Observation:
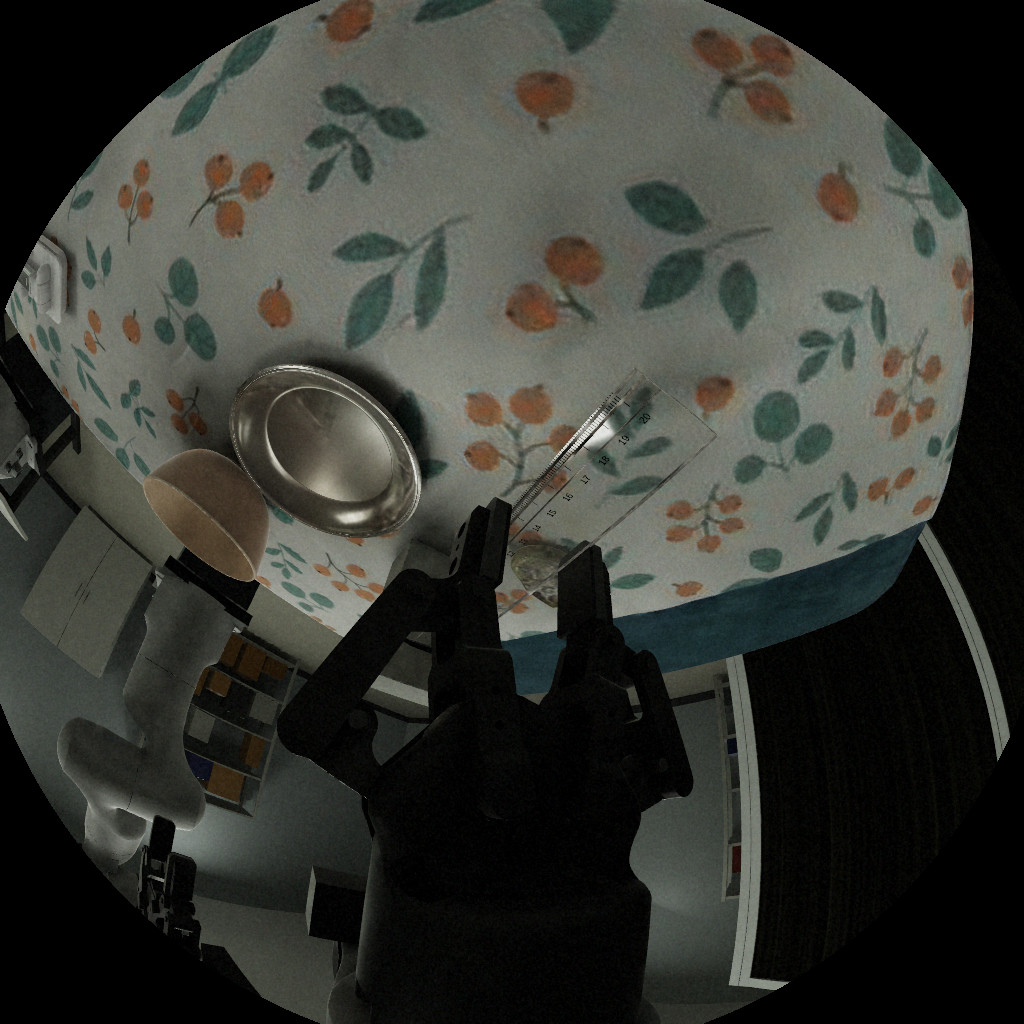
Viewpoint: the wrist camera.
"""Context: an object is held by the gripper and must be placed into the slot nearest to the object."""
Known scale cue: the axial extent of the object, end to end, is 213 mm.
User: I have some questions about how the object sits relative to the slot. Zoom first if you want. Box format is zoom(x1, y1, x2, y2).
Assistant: zoom(370, 600, 480, 710)
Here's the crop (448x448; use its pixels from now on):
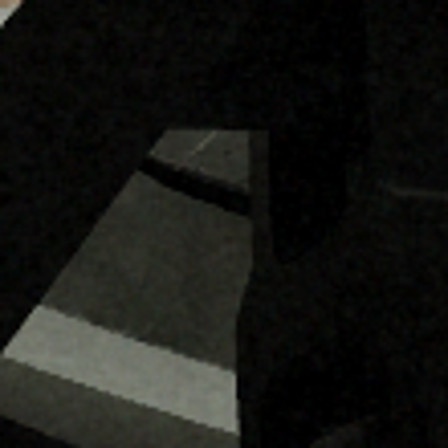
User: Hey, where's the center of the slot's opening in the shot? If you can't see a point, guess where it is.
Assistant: (219, 192)
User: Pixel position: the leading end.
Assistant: (227, 184)
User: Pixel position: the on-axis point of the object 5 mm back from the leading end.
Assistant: (237, 175)
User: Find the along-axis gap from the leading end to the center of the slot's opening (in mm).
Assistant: 4.2
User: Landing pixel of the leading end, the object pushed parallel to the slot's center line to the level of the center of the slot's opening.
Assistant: (217, 190)
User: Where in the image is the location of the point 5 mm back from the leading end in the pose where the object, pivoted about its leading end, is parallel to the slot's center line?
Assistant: (239, 177)
